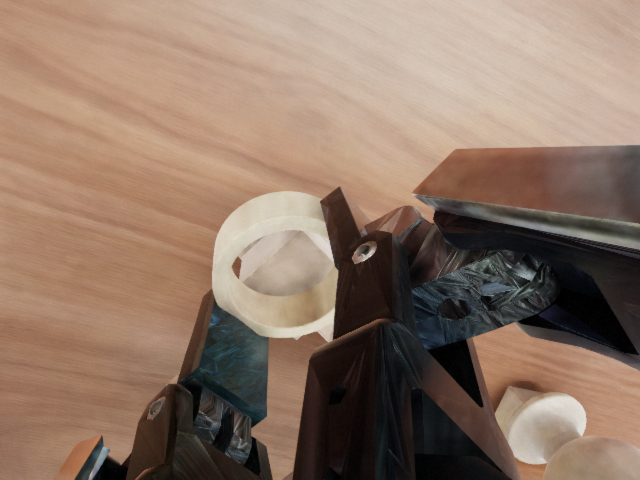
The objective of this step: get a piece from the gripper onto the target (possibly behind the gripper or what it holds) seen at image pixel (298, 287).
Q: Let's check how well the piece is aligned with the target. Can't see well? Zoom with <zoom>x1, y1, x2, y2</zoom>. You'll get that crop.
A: <zoom>60, 90, 410, 440</zoom>
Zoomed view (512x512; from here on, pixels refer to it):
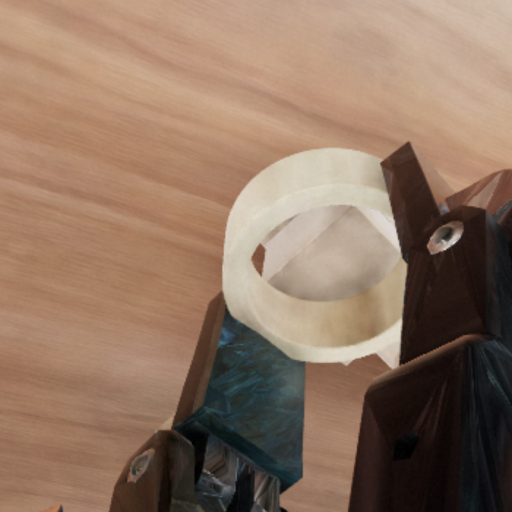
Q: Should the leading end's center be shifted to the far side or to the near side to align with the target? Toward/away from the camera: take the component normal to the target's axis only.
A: far side
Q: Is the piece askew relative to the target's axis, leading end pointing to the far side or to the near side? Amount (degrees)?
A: near side, 14°
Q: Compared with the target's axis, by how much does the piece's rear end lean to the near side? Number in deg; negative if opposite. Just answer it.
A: -14
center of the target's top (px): (349, 289)
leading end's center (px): (328, 237)
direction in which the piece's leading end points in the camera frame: [-0.17, -0.52, 0.84]
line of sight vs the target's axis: 25°
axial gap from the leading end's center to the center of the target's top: 7.8 mm
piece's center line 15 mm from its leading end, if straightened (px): (333, 264)
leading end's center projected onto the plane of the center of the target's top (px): (326, 225)
